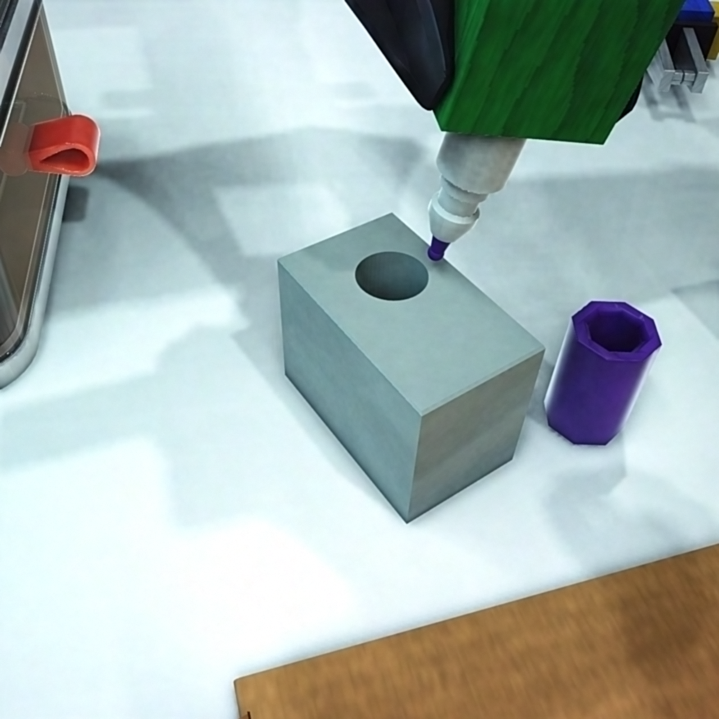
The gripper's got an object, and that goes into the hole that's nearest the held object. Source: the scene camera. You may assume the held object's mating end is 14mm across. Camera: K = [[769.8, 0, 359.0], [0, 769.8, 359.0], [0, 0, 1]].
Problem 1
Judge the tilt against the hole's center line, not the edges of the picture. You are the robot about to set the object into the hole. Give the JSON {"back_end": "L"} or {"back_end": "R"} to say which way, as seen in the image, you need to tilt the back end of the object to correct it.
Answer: {"back_end": "L"}
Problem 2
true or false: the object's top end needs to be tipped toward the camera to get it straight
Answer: false
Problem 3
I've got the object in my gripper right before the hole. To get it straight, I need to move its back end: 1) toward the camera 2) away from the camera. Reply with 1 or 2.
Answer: 2
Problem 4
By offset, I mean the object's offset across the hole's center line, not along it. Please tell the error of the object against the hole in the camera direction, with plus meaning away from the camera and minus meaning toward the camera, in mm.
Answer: +3.1 mm
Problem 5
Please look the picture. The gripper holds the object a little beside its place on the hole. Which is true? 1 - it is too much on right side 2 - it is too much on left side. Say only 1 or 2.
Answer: 1
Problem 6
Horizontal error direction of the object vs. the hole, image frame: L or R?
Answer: R
